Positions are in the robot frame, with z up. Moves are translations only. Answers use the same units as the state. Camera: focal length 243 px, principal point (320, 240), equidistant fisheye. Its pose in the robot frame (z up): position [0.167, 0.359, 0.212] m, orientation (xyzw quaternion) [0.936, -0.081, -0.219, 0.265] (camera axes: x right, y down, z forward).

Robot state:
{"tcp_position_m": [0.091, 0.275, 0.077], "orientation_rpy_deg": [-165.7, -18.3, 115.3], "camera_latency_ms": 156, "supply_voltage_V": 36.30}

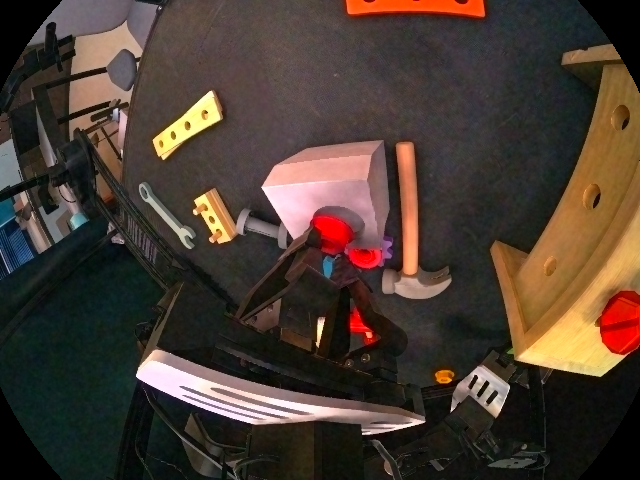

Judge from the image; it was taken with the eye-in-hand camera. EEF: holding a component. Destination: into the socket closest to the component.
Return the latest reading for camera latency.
156 ms
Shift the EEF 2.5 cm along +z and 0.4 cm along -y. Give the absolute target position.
[0.091, 0.271, 0.102]
